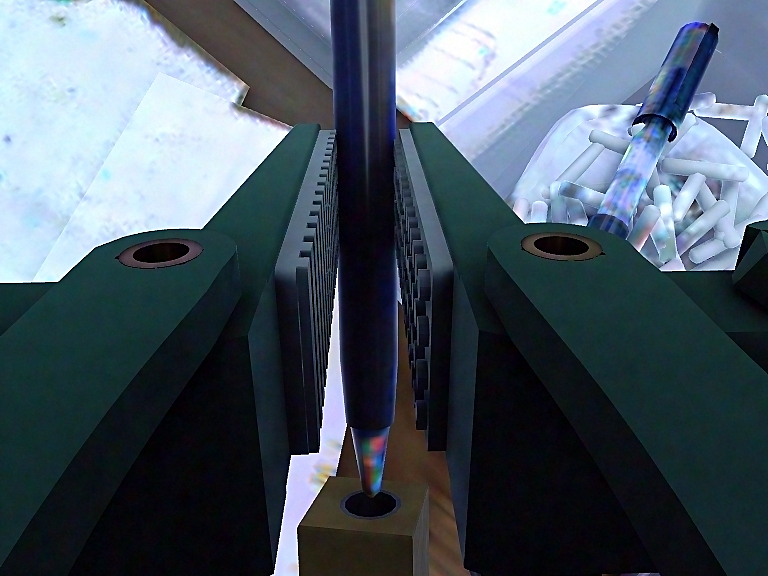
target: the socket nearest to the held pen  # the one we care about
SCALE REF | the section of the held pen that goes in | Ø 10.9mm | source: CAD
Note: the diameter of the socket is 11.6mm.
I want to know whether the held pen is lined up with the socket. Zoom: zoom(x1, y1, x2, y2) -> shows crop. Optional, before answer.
zoom(290, 326, 540, 576)
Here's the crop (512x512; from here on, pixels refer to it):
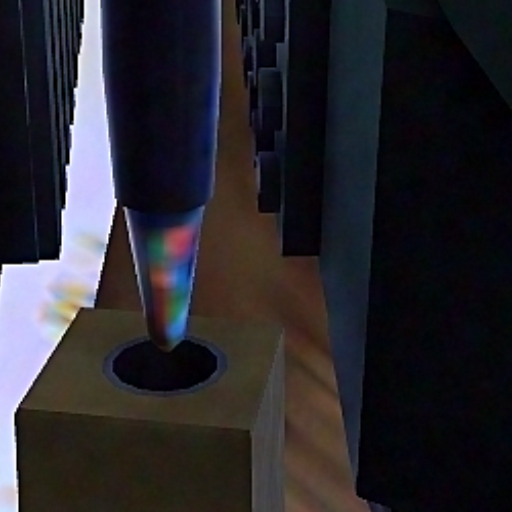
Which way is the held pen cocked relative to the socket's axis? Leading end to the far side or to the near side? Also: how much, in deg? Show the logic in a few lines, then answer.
If it were straight, the held pen would be seen about 62° from end-on
It's seen about 58° from end-on
Its rear end leans 62 - 58 = 4° to the near side, so its leading end points to the far side
Answer: Far side, 4 deg
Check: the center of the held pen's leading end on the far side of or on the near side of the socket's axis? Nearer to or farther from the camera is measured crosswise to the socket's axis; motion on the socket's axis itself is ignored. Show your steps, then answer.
Leading end at (166, 349), socket at (165, 363)
Gap along the axis ≈ 2.5 mm
Pushed straight in, it lands at (167, 371)
Its miss has a component of 8.0 px to the near side
Scale that way ≈ 4.62 px/mm
Offset = 8.0 / 4.62 = 1.7 mm
Answer: Near side
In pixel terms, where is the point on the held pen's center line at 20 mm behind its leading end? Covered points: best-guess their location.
(163, 177)
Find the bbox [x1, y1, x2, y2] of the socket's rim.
[113, 338, 217, 391]
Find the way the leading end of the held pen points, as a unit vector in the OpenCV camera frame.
[0.01, 0.97, 0.24]
